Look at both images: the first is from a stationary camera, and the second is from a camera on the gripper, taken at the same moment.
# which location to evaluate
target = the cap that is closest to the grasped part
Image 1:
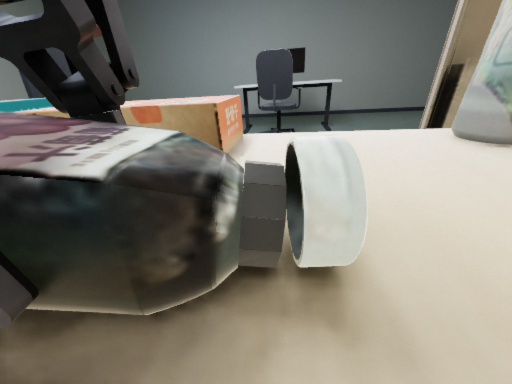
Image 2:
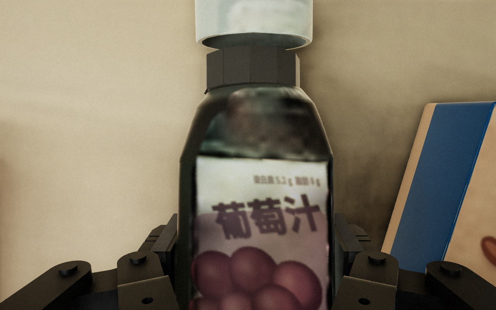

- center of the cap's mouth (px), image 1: [292, 201]
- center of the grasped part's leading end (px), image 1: [276, 214]
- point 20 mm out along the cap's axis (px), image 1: [234, 203]
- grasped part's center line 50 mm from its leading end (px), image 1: [134, 203]
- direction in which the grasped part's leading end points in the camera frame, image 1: [1.00, 0.08, 0.05]
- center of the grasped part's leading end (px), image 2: [251, 60]
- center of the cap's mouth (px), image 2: [253, 43]
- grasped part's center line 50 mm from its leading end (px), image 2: [253, 188]
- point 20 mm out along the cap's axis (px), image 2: [253, 97]
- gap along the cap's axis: 6 mm
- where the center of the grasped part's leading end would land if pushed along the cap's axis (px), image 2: [251, 45]
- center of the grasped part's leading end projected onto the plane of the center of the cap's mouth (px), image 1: [291, 213]
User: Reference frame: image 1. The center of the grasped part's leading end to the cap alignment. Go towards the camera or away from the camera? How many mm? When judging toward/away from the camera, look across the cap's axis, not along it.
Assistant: towards, 4 mm
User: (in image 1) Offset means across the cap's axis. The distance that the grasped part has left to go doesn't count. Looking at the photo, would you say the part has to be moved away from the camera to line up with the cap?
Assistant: No
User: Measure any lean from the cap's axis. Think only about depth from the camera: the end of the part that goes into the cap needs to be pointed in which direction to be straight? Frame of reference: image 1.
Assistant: Toward the camera
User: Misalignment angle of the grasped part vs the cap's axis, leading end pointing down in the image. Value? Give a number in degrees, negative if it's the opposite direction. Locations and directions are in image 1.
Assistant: 7
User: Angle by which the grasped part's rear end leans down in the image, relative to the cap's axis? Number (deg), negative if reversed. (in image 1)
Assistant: -7
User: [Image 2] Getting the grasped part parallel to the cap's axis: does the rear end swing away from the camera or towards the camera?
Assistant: away
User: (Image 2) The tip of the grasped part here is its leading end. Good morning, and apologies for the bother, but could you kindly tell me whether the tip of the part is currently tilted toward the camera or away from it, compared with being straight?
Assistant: Away
